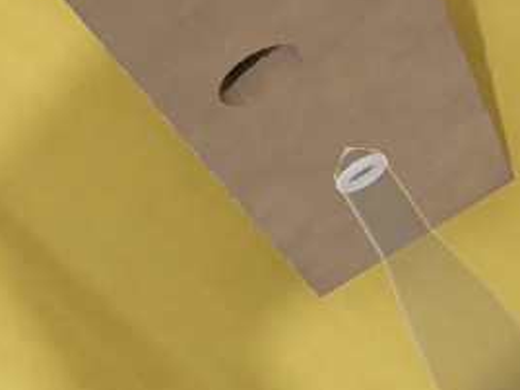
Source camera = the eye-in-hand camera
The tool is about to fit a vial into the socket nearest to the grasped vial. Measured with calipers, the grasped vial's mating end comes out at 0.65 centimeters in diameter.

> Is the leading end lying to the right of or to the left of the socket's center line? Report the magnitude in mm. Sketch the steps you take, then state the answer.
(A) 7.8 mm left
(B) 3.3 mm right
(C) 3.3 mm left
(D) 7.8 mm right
Leading end at (345, 147), socket at (261, 76)
Gap along the axis ≈ 9.7 mm
Pushed straight in, it lands at (297, 68)
Its miss has a component of 34.9 px to the right
Scale that way ≈ 10.64 px/mm
Offset = 34.9 / 10.64 = 3.3 mm
Answer: B
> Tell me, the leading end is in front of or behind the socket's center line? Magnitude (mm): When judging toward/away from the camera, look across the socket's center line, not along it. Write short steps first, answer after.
Leading end at (345, 147), socket at (261, 76)
Gap along the axis ≈ 9.7 mm
Pushed straight in, it lands at (297, 68)
Its miss has a component of 12.2 px away from the viewer
Scale that way ≈ 5.21 px/mm
Offset = 12.2 / 5.21 = 2.3 mm
Answer: Behind, 2.3 mm
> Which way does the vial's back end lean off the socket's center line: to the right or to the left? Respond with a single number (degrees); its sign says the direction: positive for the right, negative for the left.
1
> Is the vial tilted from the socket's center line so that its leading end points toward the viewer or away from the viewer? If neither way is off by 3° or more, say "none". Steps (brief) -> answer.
If it were straight, the vial would be seen about 64° from end-on
It's seen about 68° from end-on
Its back end leans 68 - 64 = 4° away from the viewer, so its leading end points toward the viewer
Answer: Toward
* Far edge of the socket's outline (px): (273, 95)
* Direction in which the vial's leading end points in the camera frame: [-0.52, -0.78, 0.34]
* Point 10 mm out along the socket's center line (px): (310, 158)
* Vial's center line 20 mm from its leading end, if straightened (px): (451, 323)
